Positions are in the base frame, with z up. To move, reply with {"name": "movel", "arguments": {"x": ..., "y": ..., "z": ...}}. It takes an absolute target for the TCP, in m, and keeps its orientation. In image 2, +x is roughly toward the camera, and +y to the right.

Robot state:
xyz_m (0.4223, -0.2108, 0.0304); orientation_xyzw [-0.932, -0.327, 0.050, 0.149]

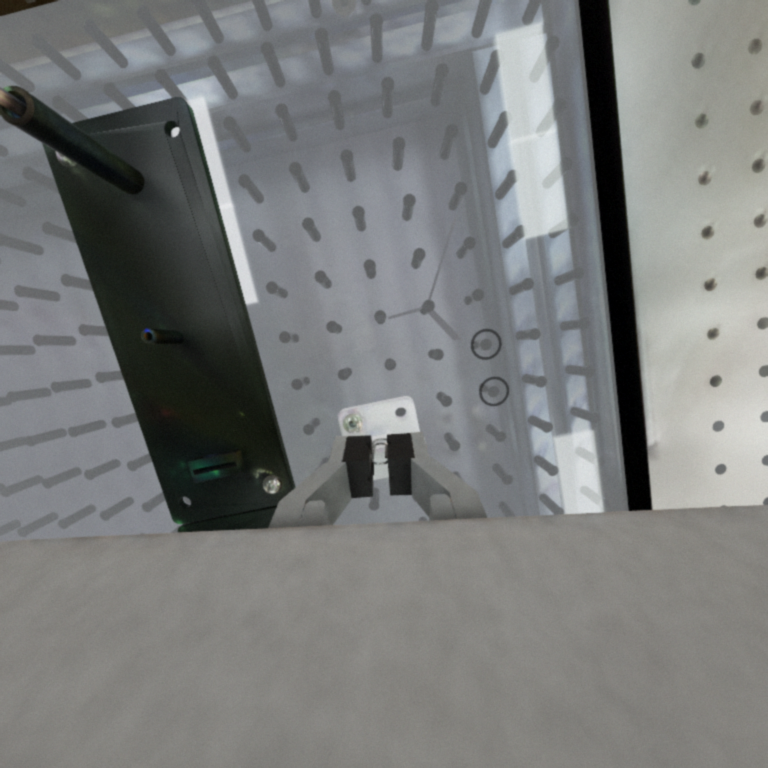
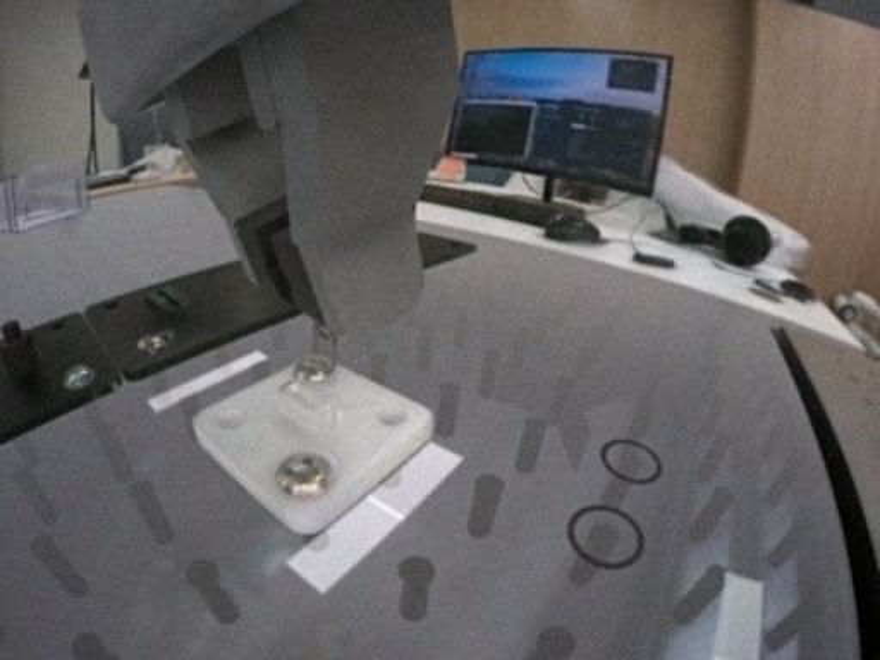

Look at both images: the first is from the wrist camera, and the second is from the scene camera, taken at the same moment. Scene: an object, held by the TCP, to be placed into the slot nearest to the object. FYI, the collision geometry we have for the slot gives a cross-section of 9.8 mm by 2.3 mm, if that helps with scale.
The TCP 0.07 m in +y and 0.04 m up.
{"name": "movel", "arguments": {"x": 0.4223, "y": -0.1408, "z": 0.0704}}
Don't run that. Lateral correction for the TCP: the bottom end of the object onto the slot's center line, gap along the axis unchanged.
{"name": "movel", "arguments": {"x": 0.4250, "y": -0.2143, "z": 0.0304}}
